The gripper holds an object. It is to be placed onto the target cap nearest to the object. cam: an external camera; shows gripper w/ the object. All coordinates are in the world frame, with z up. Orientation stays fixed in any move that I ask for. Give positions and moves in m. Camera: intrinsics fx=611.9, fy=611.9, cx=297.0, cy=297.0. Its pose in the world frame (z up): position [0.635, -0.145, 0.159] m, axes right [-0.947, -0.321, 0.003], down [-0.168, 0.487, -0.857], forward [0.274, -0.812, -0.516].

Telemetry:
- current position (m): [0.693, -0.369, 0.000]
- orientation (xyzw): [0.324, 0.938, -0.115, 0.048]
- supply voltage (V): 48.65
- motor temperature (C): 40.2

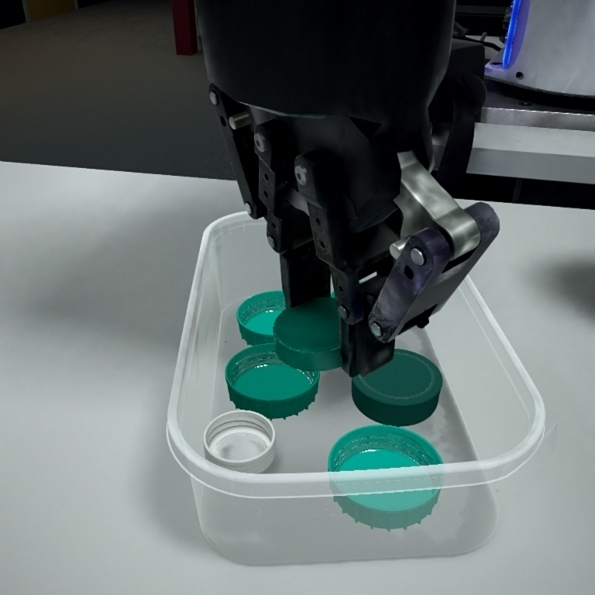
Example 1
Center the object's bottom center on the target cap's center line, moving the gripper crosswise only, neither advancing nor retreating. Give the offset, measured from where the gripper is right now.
[0.015, 0.021, 0.000]
